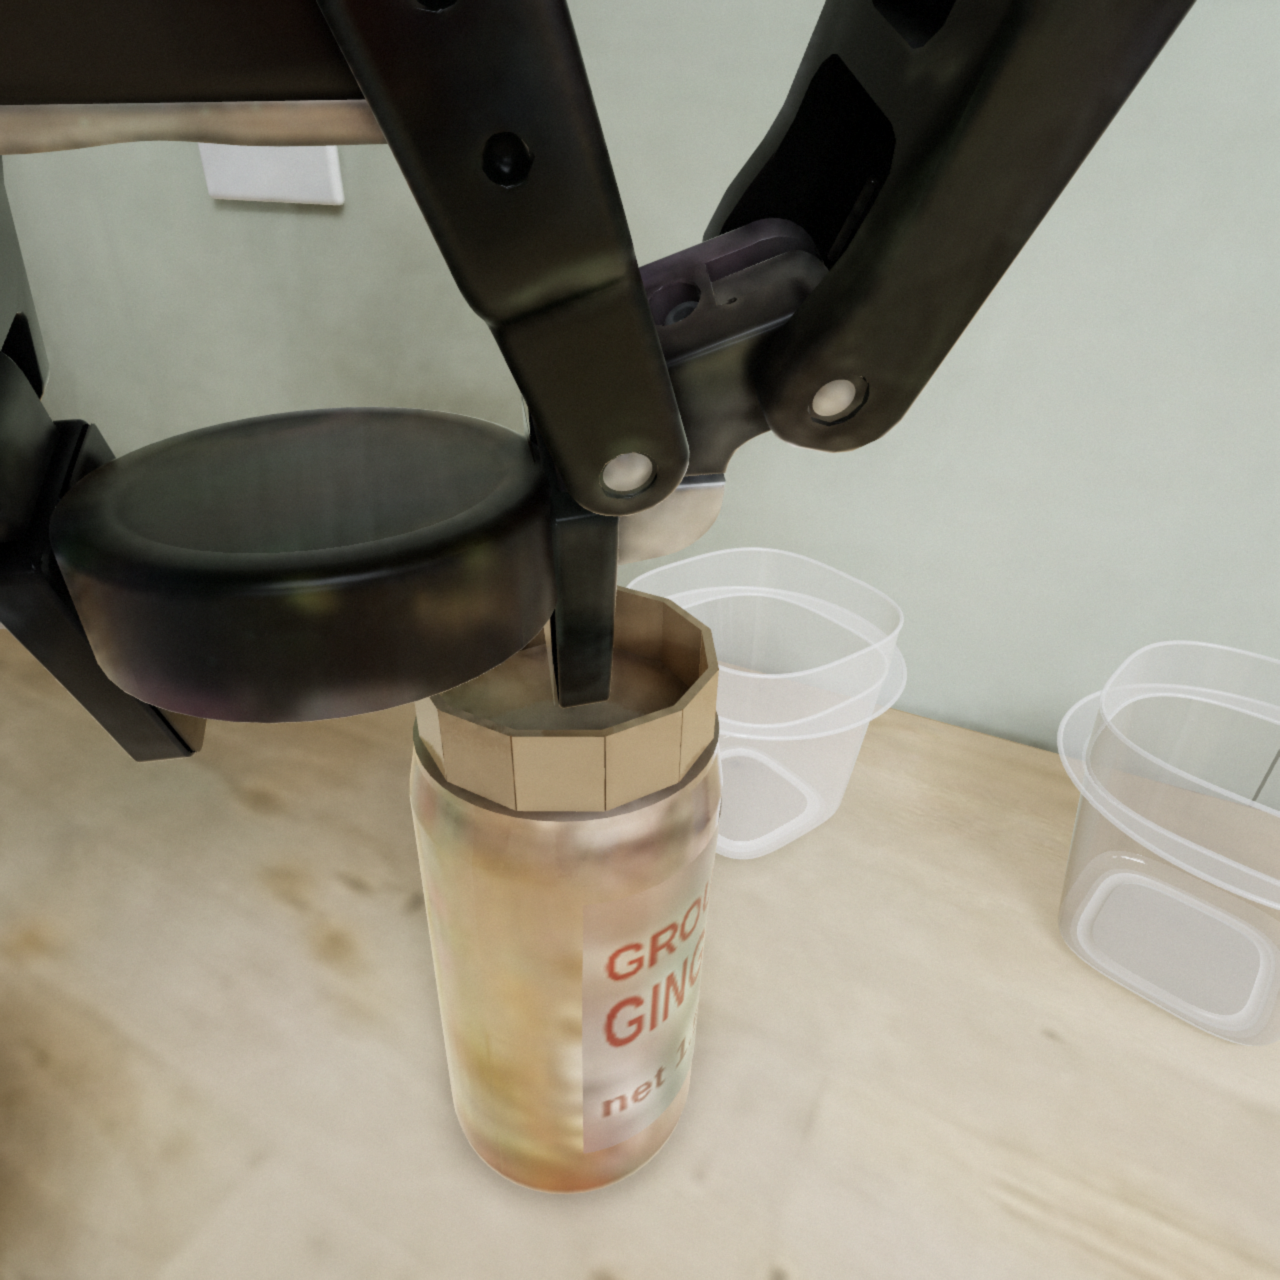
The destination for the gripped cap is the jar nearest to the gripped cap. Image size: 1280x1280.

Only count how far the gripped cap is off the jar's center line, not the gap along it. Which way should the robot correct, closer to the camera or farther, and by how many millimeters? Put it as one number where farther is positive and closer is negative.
+10.8 mm

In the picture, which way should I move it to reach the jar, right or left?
right

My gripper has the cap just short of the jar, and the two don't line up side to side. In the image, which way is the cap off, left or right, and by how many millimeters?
Left, 26.2 mm

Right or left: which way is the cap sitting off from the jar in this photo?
left
